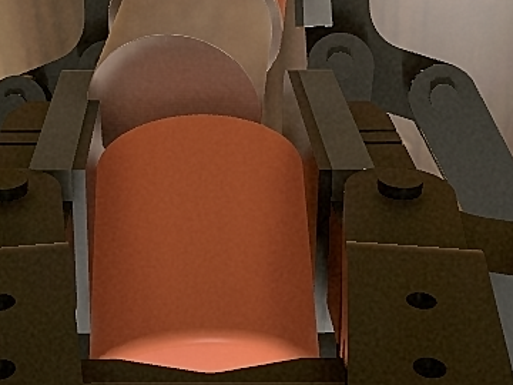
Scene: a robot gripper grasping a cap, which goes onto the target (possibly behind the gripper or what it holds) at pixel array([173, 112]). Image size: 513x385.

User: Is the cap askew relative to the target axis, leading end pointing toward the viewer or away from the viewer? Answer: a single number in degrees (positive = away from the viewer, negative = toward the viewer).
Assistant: -21
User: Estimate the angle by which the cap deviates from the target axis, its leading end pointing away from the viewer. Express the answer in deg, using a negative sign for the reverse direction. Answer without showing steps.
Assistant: -21
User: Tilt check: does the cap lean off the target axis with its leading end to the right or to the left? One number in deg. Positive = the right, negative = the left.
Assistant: -11
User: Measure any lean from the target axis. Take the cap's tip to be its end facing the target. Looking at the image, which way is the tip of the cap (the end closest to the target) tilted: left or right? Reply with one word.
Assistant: left
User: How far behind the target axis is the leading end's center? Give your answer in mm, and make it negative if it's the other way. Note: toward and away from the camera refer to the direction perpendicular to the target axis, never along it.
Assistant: 4
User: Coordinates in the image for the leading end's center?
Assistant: (199, 172)
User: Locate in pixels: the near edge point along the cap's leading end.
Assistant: (222, 115)
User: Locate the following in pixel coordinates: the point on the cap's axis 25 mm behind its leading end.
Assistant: (204, 357)
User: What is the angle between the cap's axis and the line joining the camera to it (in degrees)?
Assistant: 58 degrees
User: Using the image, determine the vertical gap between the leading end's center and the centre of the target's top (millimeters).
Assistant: 6 mm
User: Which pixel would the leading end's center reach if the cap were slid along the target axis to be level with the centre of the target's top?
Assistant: (205, 144)
